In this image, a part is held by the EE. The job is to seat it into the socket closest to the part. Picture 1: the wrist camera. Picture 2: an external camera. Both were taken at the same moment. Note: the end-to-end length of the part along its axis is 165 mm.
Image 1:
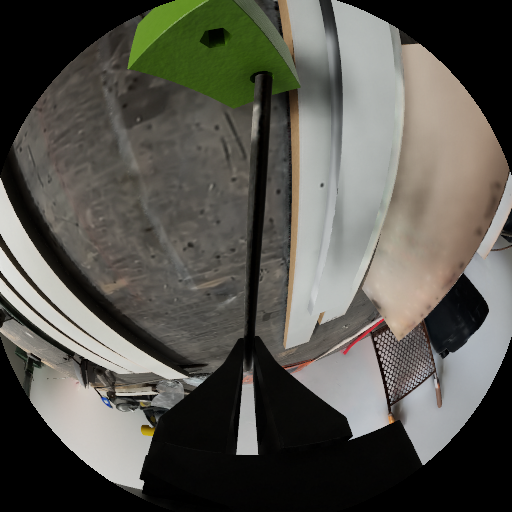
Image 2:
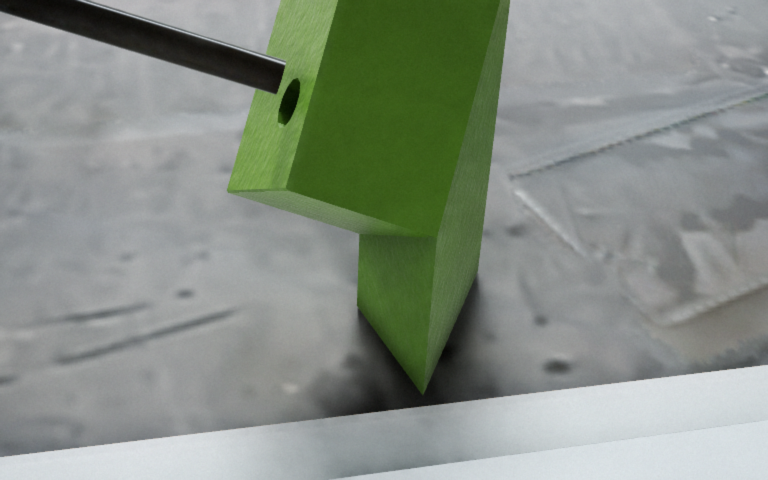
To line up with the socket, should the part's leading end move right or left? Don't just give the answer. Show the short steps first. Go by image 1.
Leading end at (263, 77), socket at (262, 77)
Gap along the axis ≈ 3.5 mm
Pushed straight in, it lands at (262, 72)
Its miss has a component of 1.8 px right
Scale that way ≈ 2.43 px/mm
Offset = 1.8 / 2.43 = 0.7 mm
So: Left
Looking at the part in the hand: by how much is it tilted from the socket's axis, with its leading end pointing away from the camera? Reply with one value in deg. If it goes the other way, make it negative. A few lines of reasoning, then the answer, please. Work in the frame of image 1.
If it were straight, the part would be seen about 53° from end-on
It's seen about 58° from end-on
Its rear end leans 58 - 53 = 5° away from the camera, so its leading end points toward the camera
So: -5
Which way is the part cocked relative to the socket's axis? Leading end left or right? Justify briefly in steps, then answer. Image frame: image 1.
Leading end at (263, 77)
50 mm back along its center line: (256, 193)
If it were straight, that would be at (284, 193)
The difference has a component of 28.3 px left
At about 2.68 px/mm, that's 28.3 / 2.68 = 10.6 mm
Its rear end leans asin(10.6 / 50) = 12° that way, so its leading end points right
So: Right
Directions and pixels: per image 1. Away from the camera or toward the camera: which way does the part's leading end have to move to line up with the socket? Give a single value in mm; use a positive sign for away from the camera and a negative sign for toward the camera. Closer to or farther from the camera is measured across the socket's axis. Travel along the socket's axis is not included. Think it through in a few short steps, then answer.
Image 1: leading end at (263, 77), socket at (262, 77)
Image 2: leading end at (280, 77), socket at (288, 103)
Let g be the gap along the axis, d the offset away from image 1's camera, and s the offset to the right in image 1
s ≈ 0.7 mm
In image 1 it looks 0.2 mm out along the axis: 0.8 g + 0.61 d = 0.2
In image 2 it looks -4.1 mm across the axis (down is positive): 0.99 d + 0.14 s = -4.1
Solving: g = 3.5 mm, d = -4.2 mm
So: 4.2
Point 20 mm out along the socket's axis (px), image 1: (269, 114)
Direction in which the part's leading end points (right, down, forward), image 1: [0.06, -0.92, -0.40]
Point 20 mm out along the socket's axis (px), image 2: (191, 68)
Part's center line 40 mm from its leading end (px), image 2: (73, 14)
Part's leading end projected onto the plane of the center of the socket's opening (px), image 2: (297, 83)
